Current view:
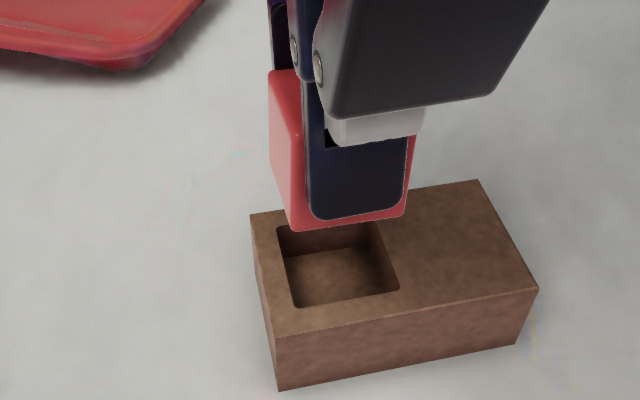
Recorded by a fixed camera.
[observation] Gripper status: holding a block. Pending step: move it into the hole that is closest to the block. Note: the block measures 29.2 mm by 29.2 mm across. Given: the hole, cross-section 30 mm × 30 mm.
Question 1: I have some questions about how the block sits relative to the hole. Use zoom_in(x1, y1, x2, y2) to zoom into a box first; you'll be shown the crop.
zoom_in(160, 90, 450, 380)
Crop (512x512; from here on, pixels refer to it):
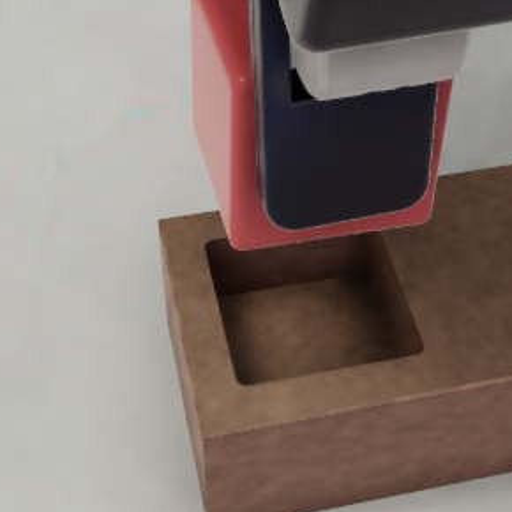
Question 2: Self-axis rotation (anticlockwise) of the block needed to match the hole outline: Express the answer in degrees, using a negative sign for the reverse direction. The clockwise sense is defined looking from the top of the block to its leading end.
-2
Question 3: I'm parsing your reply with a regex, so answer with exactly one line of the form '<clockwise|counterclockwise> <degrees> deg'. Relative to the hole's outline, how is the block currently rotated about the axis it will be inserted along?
counterclockwise 2 deg
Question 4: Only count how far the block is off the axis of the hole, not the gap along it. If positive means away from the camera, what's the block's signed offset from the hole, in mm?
+3.3 mm
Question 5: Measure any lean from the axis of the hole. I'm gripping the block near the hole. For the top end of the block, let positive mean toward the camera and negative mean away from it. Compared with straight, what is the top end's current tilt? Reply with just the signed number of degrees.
-5
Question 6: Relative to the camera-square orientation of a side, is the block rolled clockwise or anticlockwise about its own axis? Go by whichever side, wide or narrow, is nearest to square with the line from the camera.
Anticlockwise
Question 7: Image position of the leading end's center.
(306, 175)
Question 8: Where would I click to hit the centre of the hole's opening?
(310, 294)
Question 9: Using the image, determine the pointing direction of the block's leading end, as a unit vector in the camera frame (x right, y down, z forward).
[-0.04, 0.75, 0.66]
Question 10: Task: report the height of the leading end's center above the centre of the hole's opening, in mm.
24.1
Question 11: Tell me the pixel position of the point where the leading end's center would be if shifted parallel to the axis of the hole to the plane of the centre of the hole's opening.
(301, 278)
